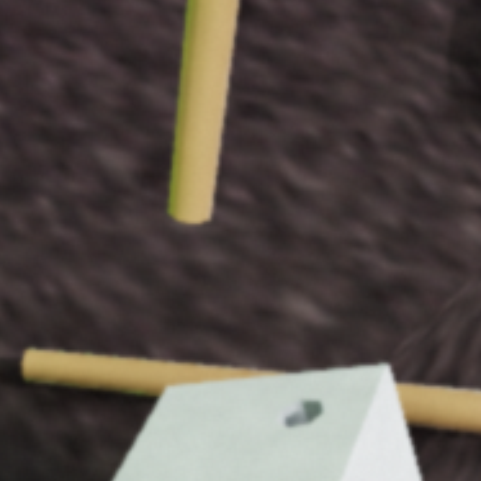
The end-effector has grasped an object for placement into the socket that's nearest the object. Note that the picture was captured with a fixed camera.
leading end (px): [189, 214]
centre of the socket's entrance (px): [300, 413]
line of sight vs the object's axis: 64 degrees
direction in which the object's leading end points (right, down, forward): [-0.15, 0.82, 0.56]
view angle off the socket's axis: 60 degrees
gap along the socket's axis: 24.3 mm
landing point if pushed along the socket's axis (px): [253, 405]
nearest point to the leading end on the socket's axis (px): [238, 217]
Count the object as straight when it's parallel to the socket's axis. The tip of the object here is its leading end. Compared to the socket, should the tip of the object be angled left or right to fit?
Right.
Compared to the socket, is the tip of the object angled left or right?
Left.
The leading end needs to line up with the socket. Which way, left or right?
right
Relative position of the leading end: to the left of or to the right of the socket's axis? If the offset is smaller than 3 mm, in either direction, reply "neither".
left
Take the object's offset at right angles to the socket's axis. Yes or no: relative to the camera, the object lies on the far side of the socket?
Yes
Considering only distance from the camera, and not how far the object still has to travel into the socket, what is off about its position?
It is too far from the camera
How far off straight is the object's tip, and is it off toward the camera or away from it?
6°, away from the camera
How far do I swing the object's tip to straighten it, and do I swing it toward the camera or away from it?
6°, toward the camera
